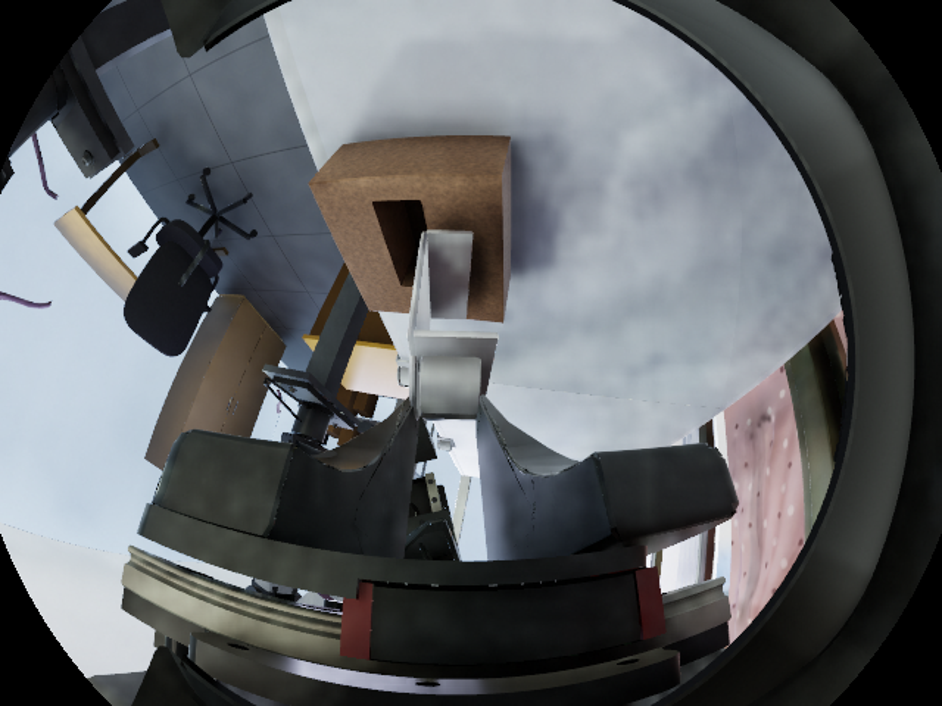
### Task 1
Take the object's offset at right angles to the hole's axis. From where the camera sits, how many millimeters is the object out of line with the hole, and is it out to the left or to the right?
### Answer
23 mm, to the right

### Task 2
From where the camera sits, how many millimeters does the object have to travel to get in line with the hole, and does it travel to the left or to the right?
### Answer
23 mm, to the left

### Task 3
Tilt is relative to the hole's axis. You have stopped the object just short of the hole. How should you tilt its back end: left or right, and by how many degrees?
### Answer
Left, 8°

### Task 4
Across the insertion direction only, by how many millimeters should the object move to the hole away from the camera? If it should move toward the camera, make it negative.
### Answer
-2 mm

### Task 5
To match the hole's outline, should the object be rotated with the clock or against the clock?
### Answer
against

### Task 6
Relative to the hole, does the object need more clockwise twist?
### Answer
No.

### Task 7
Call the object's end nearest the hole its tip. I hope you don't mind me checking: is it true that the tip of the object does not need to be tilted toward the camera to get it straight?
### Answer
No
